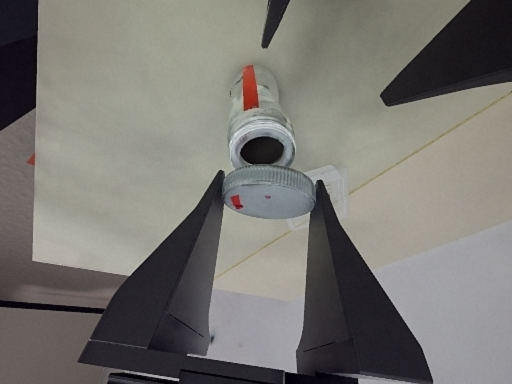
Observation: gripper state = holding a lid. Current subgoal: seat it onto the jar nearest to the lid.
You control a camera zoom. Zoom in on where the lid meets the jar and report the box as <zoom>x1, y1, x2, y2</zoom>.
<zoom>170, 100, 350, 280</zoom>
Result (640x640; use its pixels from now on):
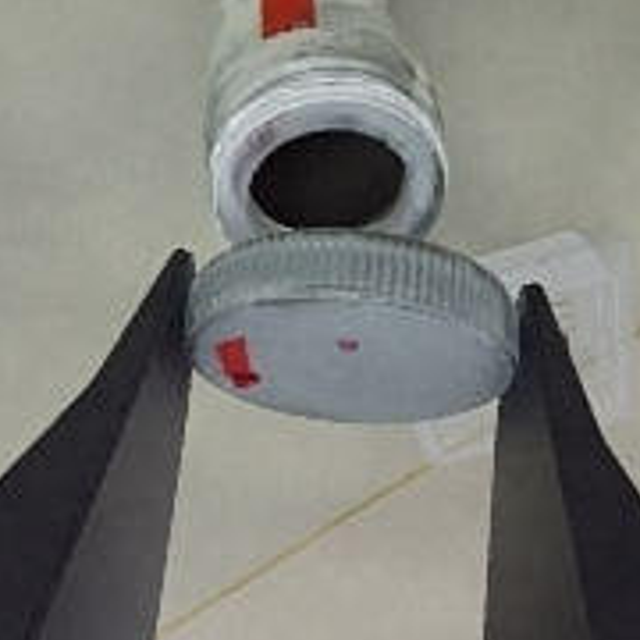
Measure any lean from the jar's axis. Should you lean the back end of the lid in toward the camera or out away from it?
toward
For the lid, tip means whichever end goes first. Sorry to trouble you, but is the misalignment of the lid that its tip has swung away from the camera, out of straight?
No
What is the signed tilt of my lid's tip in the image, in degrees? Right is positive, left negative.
12°
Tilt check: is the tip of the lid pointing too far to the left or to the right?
right
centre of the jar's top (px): (330, 204)
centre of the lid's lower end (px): (350, 314)
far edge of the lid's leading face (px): (366, 375)
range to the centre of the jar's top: 13.8 cm
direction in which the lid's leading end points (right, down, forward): [0.10, -0.90, 0.43]
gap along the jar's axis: 2.9 cm
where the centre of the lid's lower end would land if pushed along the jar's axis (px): (334, 204)
